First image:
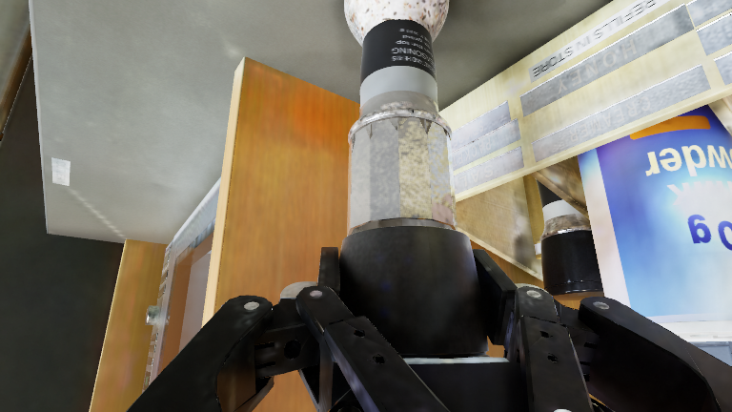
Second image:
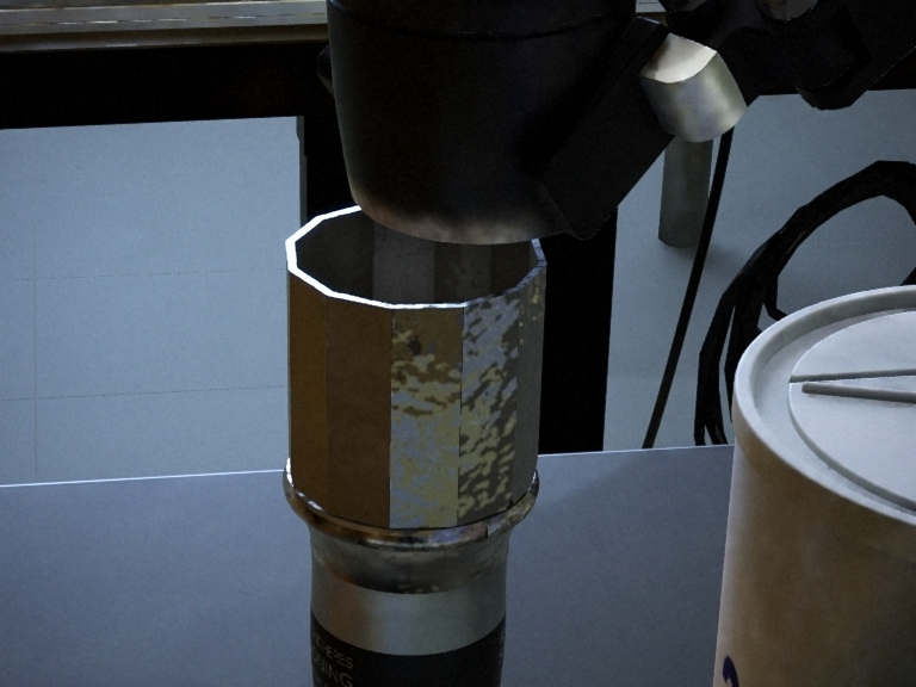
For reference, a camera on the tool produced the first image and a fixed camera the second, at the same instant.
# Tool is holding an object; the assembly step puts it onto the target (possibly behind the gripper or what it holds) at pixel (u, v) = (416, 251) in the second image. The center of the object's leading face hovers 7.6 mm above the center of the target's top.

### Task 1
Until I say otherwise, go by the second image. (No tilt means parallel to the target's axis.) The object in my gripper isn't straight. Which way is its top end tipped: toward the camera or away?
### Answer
Toward the camera.
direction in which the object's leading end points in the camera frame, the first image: [-0.01, -0.96, 0.29]
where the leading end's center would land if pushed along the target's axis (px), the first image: (404, 222)
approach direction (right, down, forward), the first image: [-0.01, -0.94, 0.35]
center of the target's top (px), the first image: (401, 235)
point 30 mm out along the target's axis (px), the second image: (419, 104)
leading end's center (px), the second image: (481, 189)
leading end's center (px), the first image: (404, 240)
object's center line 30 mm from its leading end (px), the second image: (480, 45)
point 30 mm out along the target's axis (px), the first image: (404, 302)
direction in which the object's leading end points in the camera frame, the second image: [0.01, 0.87, 0.49]
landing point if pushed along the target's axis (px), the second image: (480, 224)

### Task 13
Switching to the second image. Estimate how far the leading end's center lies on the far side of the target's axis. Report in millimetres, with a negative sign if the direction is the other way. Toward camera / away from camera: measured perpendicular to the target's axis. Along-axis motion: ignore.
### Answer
13.6

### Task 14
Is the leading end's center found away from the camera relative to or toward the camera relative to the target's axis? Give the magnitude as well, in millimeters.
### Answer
away, 13.6 mm

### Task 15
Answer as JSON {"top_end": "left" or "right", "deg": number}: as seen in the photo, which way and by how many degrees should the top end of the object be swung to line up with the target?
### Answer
{"top_end": "right", "deg": 2}

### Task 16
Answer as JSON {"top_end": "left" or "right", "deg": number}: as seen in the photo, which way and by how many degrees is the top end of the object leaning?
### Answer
{"top_end": "left", "deg": 2}
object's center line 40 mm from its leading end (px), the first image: (408, 344)

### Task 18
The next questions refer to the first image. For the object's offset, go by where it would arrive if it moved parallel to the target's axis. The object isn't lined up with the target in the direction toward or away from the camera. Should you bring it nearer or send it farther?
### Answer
Farther

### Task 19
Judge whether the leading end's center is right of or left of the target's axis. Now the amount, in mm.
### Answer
right, 1.1 mm
